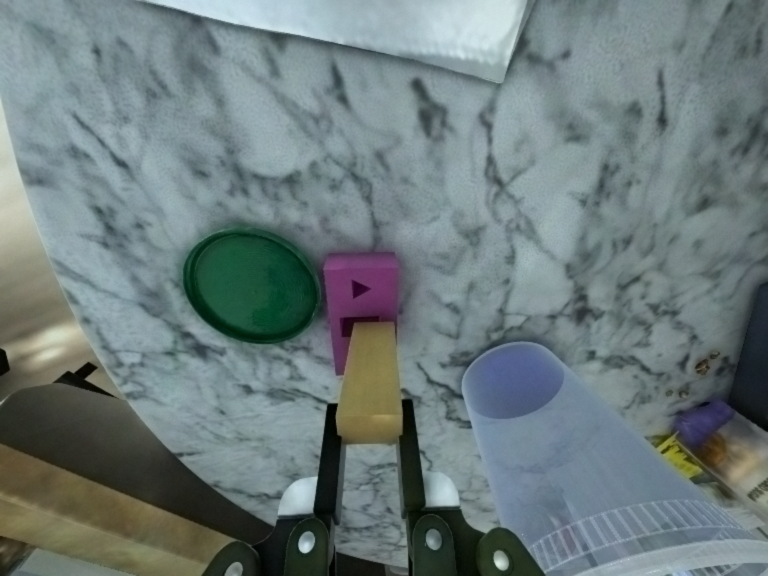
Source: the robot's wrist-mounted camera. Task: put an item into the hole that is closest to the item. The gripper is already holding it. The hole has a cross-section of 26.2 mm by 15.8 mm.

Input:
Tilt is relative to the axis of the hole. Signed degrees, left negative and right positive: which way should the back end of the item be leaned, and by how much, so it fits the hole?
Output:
+3°
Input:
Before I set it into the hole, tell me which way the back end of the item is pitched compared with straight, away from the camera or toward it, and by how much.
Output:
Toward the camera by 8°
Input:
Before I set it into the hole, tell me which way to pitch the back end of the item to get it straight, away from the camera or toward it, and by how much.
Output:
Away from the camera by 8°
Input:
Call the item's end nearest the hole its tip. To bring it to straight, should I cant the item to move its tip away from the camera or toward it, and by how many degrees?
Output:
Tip toward the camera, 8°
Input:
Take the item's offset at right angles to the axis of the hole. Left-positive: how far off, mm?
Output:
-8.9 mm
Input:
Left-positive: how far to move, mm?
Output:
8.9 mm
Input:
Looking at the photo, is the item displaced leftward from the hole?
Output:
No
